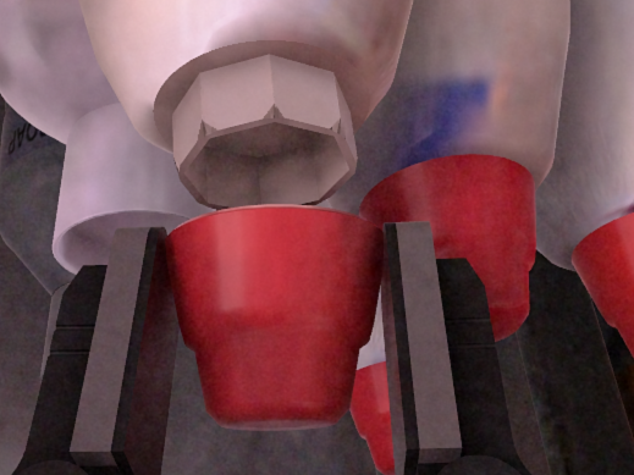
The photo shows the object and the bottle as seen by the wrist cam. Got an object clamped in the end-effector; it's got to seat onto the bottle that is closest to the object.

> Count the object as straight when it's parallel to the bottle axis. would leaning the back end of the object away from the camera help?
no
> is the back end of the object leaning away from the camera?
yes
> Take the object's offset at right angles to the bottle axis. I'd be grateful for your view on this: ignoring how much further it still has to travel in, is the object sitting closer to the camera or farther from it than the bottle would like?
farther
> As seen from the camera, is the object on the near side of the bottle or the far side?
far
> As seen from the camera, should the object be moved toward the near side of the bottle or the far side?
near
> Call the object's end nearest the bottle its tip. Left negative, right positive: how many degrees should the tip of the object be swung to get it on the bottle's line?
-4.4°
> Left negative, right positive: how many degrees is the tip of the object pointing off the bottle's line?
4.4°
